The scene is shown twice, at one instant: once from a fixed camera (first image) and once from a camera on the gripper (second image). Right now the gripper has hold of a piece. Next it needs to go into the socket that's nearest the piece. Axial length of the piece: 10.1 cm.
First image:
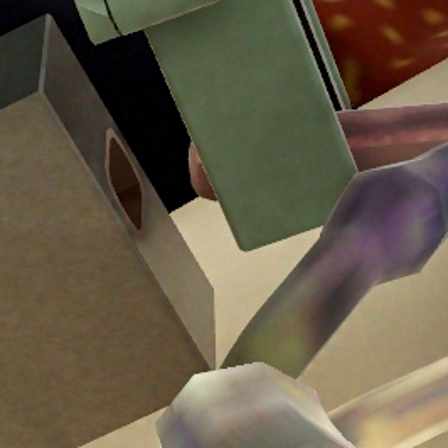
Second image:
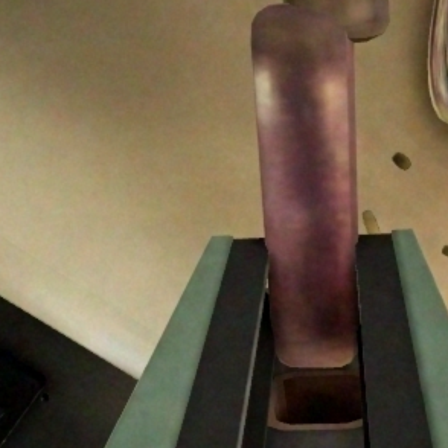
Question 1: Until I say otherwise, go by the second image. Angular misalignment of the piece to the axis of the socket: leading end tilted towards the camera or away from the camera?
Towards
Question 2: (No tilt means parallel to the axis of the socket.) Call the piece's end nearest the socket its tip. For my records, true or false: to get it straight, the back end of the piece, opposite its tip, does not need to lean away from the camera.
True
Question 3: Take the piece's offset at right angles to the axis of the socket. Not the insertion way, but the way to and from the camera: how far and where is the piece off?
2.1 mm too far from the camera
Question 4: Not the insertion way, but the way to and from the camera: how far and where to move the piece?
2.1 mm closer to the camera
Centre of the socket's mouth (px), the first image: (125, 182)
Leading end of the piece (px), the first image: (188, 164)
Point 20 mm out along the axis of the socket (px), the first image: (228, 132)
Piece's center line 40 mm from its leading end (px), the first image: (422, 142)
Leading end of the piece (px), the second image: (320, 361)
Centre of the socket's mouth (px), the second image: (321, 398)
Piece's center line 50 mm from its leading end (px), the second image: (307, 129)
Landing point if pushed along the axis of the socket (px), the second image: (321, 390)
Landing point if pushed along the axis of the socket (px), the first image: (131, 192)
